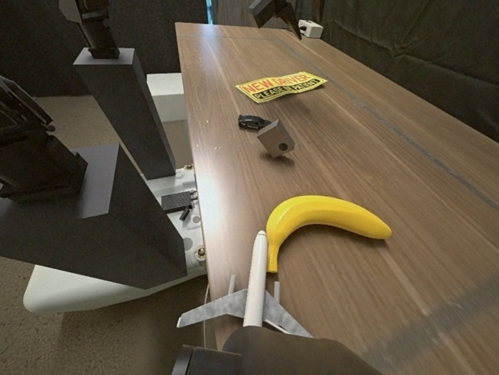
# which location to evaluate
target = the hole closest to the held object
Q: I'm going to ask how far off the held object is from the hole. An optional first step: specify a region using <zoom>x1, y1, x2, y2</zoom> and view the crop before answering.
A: <zoom>160, 120, 340, 300</zoom>
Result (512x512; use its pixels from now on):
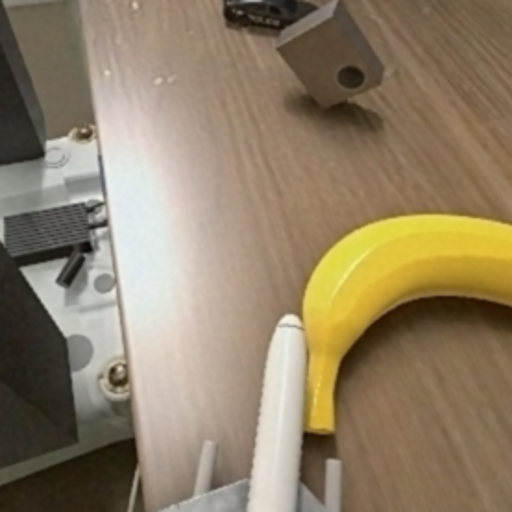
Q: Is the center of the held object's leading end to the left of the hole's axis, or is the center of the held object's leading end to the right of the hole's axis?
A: right
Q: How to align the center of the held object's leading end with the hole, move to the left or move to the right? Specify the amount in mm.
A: left, 4.0 mm
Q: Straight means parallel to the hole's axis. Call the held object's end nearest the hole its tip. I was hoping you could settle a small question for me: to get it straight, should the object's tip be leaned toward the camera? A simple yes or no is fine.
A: No
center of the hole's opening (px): (350, 77)
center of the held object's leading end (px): (291, 314)
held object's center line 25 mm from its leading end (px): (285, 380)
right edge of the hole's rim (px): (364, 81)
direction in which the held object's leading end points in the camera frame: [0.14, -0.82, 0.55]
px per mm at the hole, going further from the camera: 1.4
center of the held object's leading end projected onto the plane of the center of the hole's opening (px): (357, 79)
